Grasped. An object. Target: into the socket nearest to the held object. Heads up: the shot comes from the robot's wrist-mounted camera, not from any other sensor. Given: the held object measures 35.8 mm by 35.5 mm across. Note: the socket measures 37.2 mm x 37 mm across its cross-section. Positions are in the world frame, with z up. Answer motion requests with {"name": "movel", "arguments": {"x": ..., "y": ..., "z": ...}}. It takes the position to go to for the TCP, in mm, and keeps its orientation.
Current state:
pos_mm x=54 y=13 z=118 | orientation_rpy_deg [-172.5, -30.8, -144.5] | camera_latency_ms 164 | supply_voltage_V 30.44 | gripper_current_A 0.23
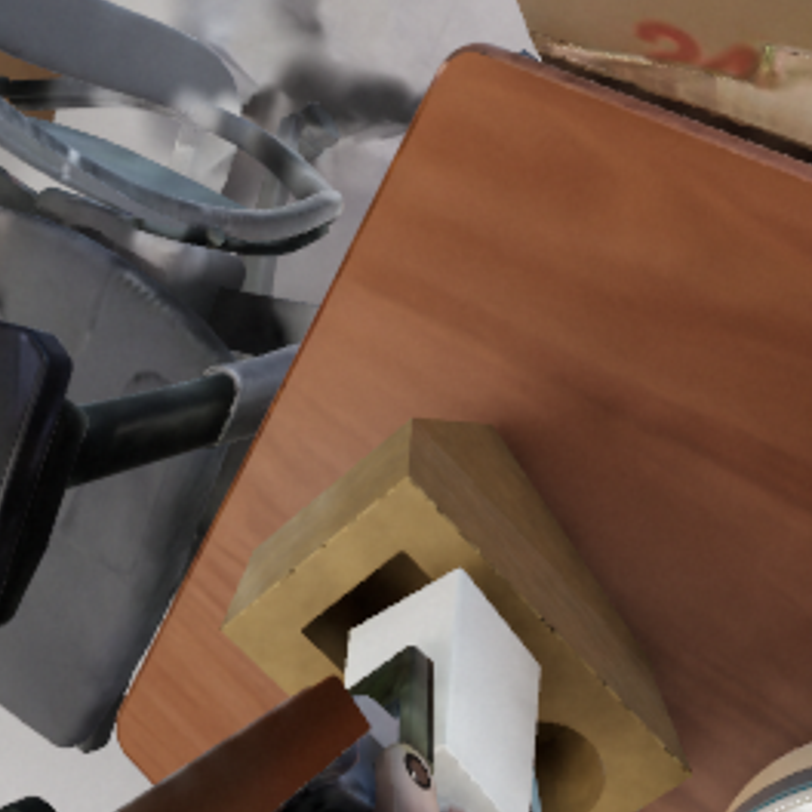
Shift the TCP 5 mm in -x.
{"name": "movel", "arguments": {"x": 49, "y": 13, "z": 118}}
